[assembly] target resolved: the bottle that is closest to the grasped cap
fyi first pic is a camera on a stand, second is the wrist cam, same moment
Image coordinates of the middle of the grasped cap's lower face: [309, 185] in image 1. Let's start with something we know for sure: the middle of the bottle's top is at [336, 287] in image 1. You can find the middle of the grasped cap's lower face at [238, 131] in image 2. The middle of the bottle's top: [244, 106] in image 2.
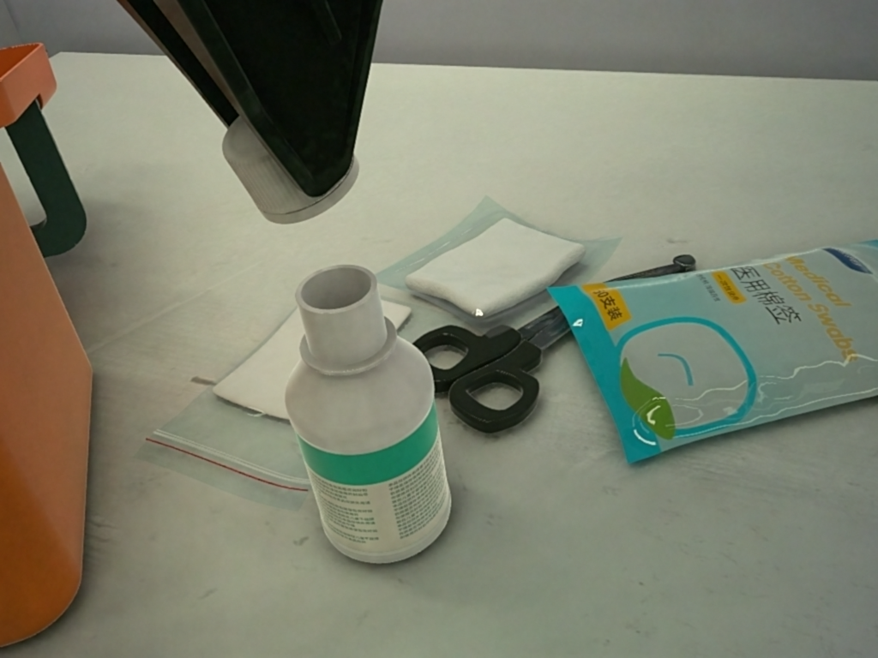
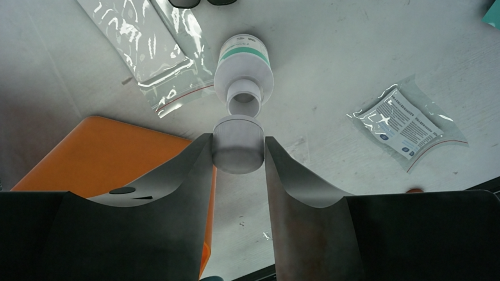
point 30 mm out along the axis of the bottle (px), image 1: [314, 191]
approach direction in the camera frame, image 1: [0.11, 0.78, 0.62]
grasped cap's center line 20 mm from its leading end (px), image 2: [237, 161]
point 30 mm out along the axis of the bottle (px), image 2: [244, 131]
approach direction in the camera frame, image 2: [-0.02, -0.56, 0.83]
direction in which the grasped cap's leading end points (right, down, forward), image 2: [0.00, -0.78, 0.62]
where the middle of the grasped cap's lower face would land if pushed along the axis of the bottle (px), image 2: [239, 106]
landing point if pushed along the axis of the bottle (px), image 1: [331, 282]

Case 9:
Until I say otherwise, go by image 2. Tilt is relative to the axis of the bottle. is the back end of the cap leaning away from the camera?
yes
